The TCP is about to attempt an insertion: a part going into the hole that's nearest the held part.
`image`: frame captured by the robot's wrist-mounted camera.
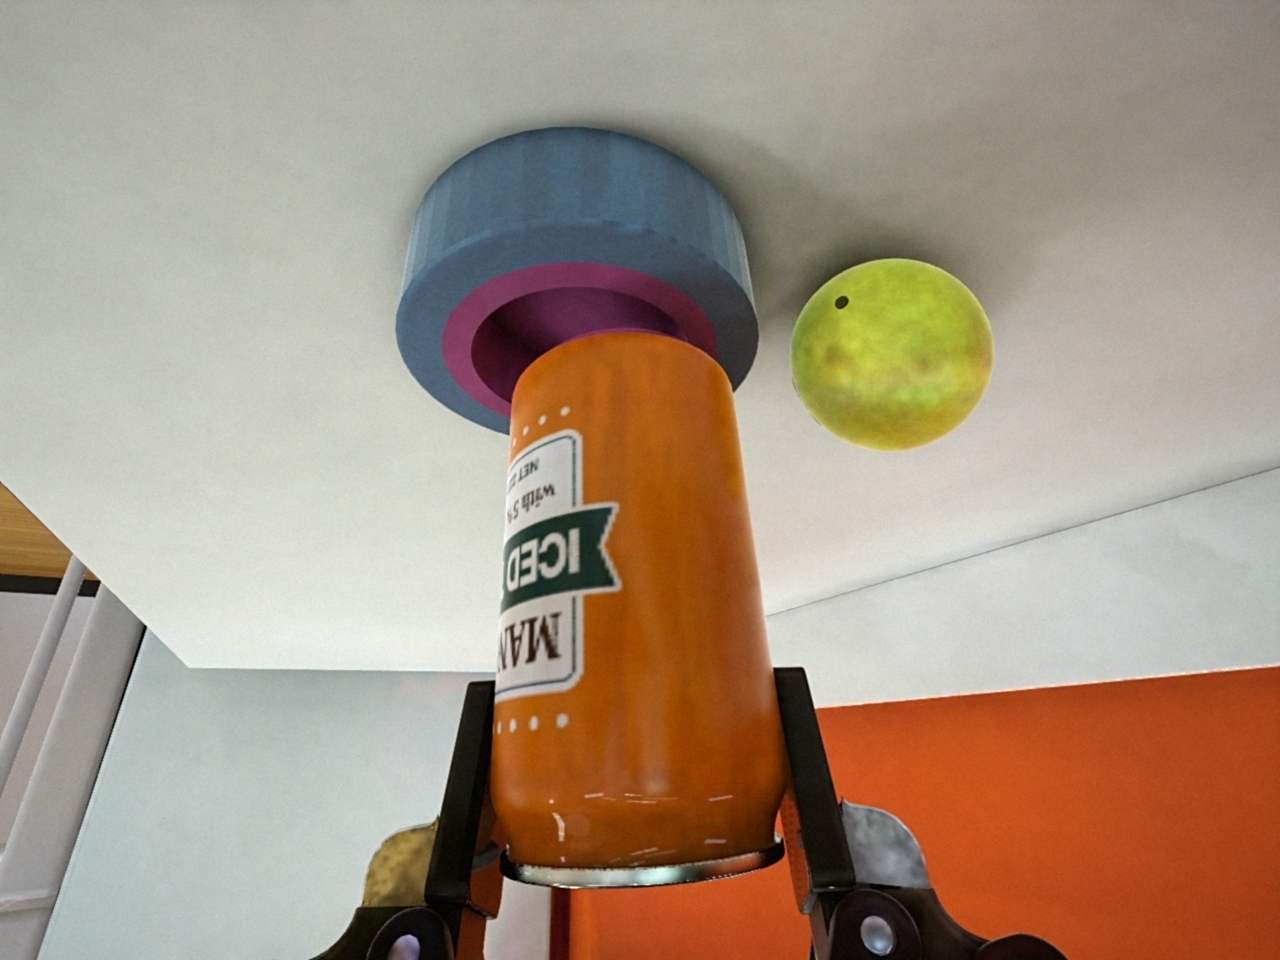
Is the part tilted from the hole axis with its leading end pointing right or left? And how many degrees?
0 degrees
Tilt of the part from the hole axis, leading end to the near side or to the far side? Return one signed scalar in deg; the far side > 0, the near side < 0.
1
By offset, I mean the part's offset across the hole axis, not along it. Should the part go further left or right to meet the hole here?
left
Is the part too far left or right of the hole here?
right
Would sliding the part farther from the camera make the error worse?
No
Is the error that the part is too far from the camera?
No
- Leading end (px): (622, 387)
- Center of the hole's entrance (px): (582, 365)
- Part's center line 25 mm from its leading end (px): (626, 471)
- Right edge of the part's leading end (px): (713, 386)
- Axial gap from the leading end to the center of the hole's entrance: 10.6 mm
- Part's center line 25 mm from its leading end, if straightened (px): (625, 472)
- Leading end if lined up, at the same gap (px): (583, 397)
